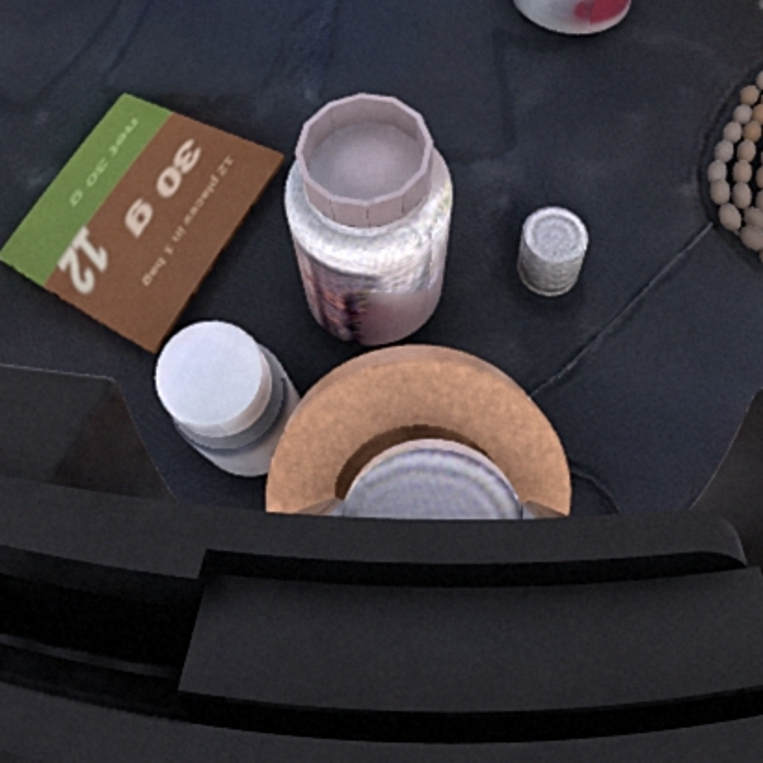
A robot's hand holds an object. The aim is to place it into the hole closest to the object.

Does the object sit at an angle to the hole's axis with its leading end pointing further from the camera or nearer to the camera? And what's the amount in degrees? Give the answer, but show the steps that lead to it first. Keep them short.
Leading end at [431, 521]
10 mm back along its center line: [431, 533]
If it were straight, that would be at [435, 539]
The difference has a component of 6.6 px nearer to the camera
At about 4.39 px/mm, that's 6.6 / 4.39 = 1.5 mm
Its rear end leans asin(1.5 / 10) = 9° that way, so its leading end points further from the camera
Answer: 9° further
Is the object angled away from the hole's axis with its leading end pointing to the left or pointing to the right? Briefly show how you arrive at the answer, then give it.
Leading end at [431, 521]
10 mm back along its center line: [431, 533]
If it were straight, that would be at [435, 539]
The difference has a component of 3.2 px to the left
At about 5.03 px/mm, that's 3.2 / 5.03 = 0.6 mm
Its rear end leans asin(0.6 / 10) = 3° that way, so its leading end points to the right
Answer: Right
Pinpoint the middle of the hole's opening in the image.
[420, 505]
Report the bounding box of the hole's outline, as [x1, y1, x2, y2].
[332, 425, 506, 580]
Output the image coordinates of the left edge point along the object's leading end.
[345, 532]
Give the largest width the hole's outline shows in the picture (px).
174
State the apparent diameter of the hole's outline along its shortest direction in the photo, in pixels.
155
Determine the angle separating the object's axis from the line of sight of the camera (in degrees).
15
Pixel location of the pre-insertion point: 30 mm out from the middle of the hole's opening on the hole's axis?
[429, 562]
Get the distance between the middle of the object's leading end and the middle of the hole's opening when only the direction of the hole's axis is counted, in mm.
8.7
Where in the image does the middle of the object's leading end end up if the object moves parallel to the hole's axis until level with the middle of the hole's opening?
[429, 506]
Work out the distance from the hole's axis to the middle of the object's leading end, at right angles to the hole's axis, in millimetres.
2.0
